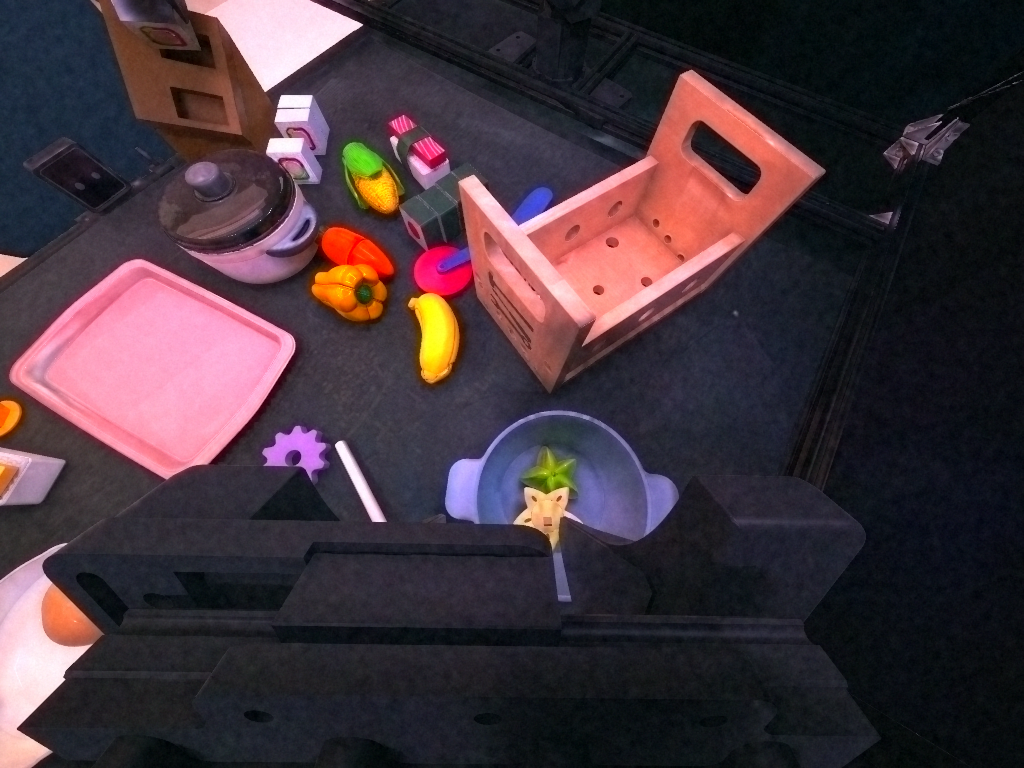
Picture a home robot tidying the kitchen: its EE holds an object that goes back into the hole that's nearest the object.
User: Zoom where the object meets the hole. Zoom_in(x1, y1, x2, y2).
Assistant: zoom_in(80, 0, 250, 170)
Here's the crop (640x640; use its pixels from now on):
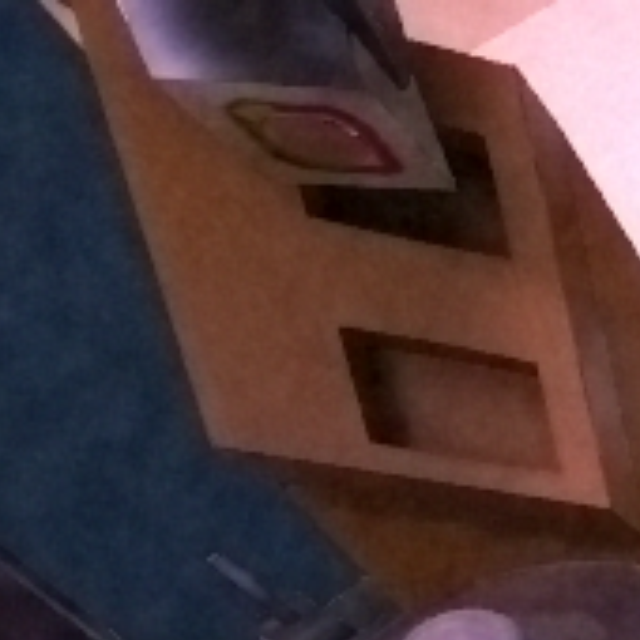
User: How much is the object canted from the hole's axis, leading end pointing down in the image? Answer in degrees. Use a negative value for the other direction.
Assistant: 1
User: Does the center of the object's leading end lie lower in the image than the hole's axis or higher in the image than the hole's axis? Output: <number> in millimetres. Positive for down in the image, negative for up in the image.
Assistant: -6.2
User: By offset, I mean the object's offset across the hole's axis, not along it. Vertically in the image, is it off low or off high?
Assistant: High
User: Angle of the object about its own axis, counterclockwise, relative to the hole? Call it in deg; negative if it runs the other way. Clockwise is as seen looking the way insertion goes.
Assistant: 10
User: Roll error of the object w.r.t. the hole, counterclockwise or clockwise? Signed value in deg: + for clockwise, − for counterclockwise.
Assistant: -10
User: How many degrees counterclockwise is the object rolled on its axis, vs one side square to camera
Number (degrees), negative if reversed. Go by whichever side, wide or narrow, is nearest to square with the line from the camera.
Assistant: -33
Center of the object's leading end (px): (339, 125)
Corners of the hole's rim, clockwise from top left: (269, 81), (483, 133), (513, 261), (307, 217)
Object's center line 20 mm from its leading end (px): (283, 67)
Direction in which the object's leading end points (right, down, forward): [-0.35, -0.35, 0.87]
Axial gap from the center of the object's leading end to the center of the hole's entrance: 3.3 mm
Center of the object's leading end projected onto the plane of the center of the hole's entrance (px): (348, 133)
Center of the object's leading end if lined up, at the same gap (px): (388, 167)
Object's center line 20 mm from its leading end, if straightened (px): (284, 69)
